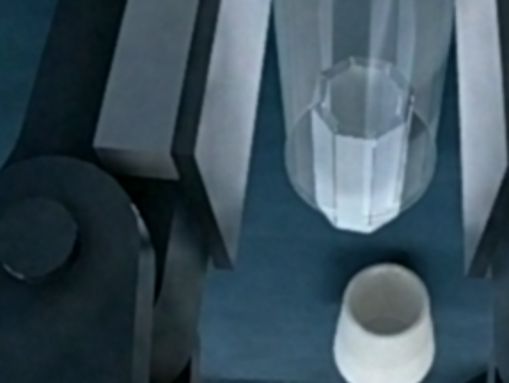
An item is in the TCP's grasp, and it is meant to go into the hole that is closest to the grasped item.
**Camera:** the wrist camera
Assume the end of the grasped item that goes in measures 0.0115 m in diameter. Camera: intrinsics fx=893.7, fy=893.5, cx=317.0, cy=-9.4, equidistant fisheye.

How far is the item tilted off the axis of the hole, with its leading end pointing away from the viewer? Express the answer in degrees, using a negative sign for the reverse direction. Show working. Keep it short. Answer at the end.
Leading end at (359, 193)
30 mm back along its center line: (363, 68)
If it were straight, that would be at (356, 66)
The difference has a component of 2.7 px toward the viewer
At about 7.1 px/mm, that's 2.7 / 7.1 = 0.4 mm
Its tail end leans asin(0.4 / 30) = 1° that way, so its leading end points away from the viewer
Final answer: 1

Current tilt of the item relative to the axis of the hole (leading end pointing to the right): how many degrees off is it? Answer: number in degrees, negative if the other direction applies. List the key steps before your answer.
Leading end at (359, 193)
30 mm back along its center line: (363, 68)
If it were straight, that would be at (356, 66)
The difference has a component of 6.7 px to the right
At about 8.86 px/mm, that's 6.7 / 8.86 = 0.8 mm
Its tail end leans asin(0.8 / 30) = 2° that way, so its leading end points to the left
Final answer: -2

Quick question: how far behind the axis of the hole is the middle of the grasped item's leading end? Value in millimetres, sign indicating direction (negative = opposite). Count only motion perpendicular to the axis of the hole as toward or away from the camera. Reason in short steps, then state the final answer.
Leading end at (359, 193), hole at (386, 300)
Gap along the axis ≈ 34.3 mm
Pushed straight in, it lands at (361, 287)
Its miss has a component of 12.7 px away from the viewer
Scale that way ≈ 5.28 px/mm
Offset = 12.7 / 5.28 = 2.4 mm
Final answer: 2.4
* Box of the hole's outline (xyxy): [349, 266, 423, 334]
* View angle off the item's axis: 28°
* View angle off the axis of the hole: 22°
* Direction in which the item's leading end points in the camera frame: [0.03, 0.66, 0.75]
